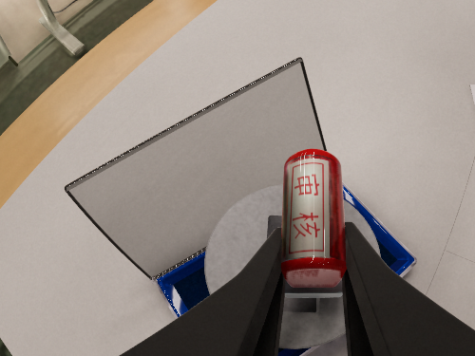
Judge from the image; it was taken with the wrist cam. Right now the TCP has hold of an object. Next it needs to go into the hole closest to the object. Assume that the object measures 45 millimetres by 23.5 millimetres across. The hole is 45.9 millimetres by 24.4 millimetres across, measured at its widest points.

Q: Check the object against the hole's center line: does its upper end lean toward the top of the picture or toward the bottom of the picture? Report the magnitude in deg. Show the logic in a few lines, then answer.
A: Lower end at (312, 248)
50 mm back along its center line: (313, 207)
If it were straight, that would be at (318, 213)
The difference has a component of 5.8 px toward the top of the picture
At about 3.09 px/mm, that's 5.8 / 3.09 = 1.9 mm
Its upper end leans asin(1.9 / 50) = 2° that way, so its lower end points toward the bottom of the picture
=> up, 2°

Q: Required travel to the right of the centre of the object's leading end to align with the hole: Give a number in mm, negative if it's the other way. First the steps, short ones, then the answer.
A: Lower end at (312, 248), hole at (292, 262)
Gap along the axis ≈ 8.1 mm
Pushed straight in, it lands at (312, 251)
Its miss has a component of 19.5 px to the right
Scale that way ≈ 2.24 px/mm
Offset = 19.5 / 2.24 = 8.7 mm
=> -8.7

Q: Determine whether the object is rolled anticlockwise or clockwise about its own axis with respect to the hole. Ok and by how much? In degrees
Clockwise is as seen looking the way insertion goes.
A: anticlockwise, 1°

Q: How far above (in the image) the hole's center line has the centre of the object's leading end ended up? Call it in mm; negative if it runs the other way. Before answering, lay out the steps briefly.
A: Lower end at (312, 248), hole at (292, 262)
Gap along the axis ≈ 8.1 mm
Pushed straight in, it lands at (312, 251)
Its miss has a component of 11.7 px toward the top of the picture
Scale that way ≈ 2.09 px/mm
Offset = 11.7 / 2.09 = 5.6 mm
=> 5.6

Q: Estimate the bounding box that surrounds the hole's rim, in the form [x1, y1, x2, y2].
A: [262, 215, 320, 312]

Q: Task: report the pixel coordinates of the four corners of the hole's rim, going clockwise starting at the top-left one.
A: (268, 215), (320, 217), (319, 312), (262, 310)
